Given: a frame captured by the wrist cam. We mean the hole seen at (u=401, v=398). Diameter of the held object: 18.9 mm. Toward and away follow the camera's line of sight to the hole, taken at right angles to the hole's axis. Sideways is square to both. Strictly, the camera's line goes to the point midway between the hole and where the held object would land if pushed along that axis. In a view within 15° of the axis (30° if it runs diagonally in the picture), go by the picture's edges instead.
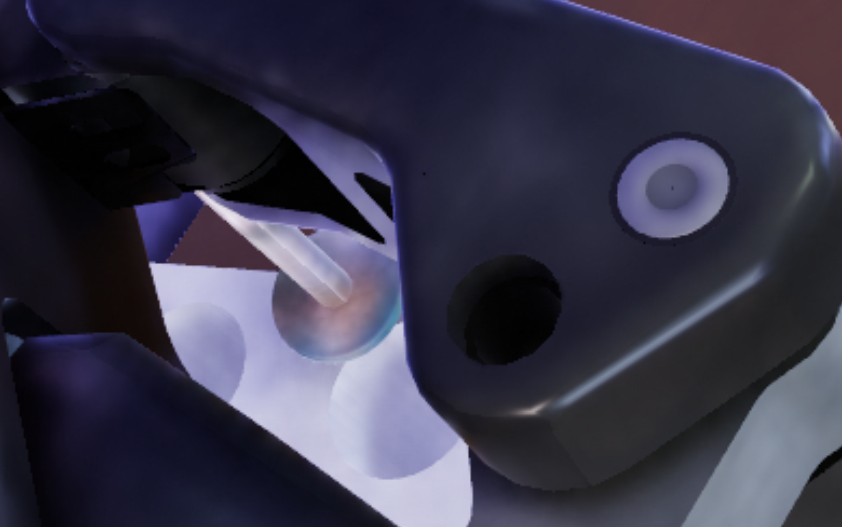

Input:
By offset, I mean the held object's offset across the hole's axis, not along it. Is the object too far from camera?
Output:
Yes
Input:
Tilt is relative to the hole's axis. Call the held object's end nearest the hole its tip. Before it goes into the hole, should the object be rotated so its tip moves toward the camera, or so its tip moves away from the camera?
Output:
It should be rotated so its tip moves toward the camera.
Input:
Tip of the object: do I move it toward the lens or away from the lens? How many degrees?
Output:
Toward the lens, 7°
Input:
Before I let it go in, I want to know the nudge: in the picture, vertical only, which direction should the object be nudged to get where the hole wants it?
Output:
Down
